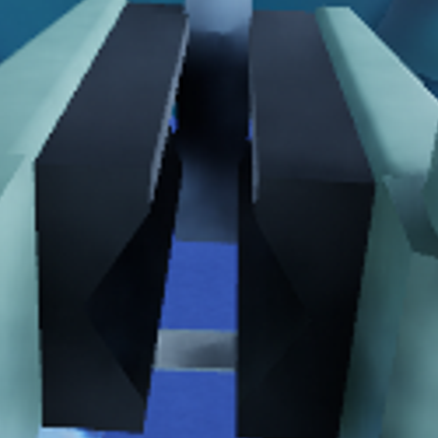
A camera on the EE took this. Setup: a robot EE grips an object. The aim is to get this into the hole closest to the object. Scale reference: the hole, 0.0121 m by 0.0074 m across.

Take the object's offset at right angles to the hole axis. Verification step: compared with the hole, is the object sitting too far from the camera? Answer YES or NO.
NO
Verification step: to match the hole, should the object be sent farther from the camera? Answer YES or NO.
YES
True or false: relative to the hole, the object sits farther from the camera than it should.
False
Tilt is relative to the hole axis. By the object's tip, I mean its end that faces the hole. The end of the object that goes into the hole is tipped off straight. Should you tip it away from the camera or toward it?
away
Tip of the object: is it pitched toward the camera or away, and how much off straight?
Toward, 7.7°
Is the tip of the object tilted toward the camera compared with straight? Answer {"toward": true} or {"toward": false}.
{"toward": true}
